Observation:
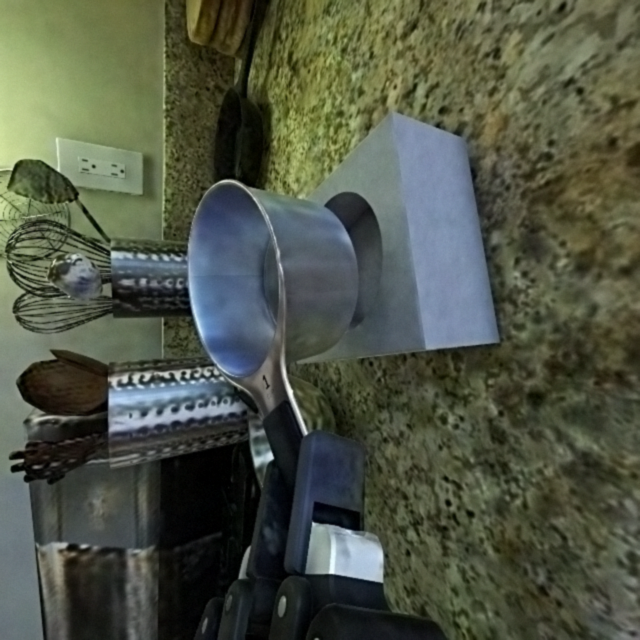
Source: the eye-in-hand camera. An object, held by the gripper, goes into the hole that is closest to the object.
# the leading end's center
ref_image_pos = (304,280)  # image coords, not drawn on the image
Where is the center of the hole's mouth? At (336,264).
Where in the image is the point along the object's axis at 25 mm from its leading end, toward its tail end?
(264,282)

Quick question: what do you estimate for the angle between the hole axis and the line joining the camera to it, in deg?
57

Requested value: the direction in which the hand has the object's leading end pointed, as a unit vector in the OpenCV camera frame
[0.74, -0.11, 0.66]

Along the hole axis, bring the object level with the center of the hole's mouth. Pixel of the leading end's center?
(348,282)

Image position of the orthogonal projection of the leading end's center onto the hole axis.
(294,261)

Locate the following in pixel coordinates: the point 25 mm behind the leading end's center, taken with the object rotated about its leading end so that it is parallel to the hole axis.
(260,278)

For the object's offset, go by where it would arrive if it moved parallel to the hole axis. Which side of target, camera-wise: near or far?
Near.

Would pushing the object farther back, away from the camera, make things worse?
No

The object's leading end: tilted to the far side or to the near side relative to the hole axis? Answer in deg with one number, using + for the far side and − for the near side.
12

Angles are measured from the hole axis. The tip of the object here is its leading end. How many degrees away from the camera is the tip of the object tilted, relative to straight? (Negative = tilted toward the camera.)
12°

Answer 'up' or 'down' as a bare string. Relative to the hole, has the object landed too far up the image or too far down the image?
down

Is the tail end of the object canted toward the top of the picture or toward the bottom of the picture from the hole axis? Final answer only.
Down

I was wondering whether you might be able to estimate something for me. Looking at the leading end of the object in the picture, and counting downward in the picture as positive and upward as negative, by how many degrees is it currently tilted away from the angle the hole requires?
-3°

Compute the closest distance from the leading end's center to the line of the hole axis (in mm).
17.0
